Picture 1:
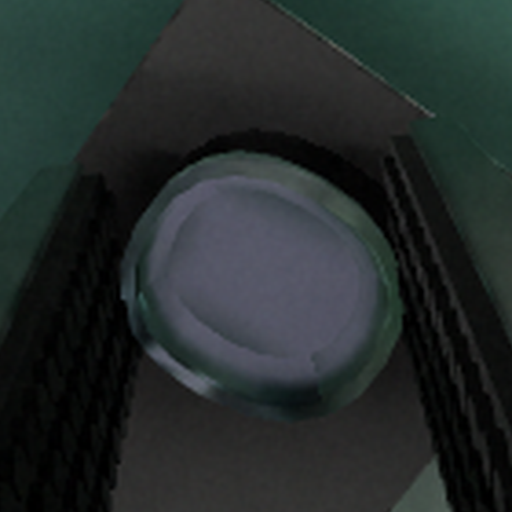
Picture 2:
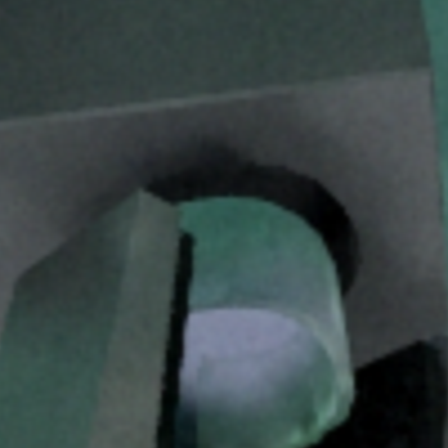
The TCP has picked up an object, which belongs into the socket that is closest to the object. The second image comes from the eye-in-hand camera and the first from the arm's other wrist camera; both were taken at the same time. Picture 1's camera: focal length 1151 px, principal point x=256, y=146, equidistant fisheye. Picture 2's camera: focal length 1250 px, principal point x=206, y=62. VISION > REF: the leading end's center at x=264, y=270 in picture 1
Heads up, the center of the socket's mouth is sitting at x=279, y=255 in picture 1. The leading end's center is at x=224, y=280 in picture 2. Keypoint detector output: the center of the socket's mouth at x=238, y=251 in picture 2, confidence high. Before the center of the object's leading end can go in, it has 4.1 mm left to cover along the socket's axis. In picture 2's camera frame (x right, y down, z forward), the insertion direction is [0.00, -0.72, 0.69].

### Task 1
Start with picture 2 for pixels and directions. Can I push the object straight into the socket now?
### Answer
Not yet. Swing the object's rear end 2° left and 5° away from the camera, pivoting on its leading end. Move the object 2 mm right. Then slide it straight in.
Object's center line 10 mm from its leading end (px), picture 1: x=263, y=288
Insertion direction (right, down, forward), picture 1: [-0.01, -0.15, 0.99]
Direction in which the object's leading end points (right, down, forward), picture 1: [0.02, -0.07, 1.00]
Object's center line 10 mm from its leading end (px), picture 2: x=229, y=362
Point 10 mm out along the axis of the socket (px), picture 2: x=240, y=334
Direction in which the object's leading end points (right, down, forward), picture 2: [-0.04, -0.66, 0.75]
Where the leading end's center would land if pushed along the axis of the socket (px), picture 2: x=224, y=247
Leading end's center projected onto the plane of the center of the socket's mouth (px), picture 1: x=264, y=260
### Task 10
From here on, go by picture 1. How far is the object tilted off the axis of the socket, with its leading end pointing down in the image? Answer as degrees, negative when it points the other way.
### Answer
5
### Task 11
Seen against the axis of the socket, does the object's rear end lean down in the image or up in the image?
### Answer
Up
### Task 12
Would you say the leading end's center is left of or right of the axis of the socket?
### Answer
Left
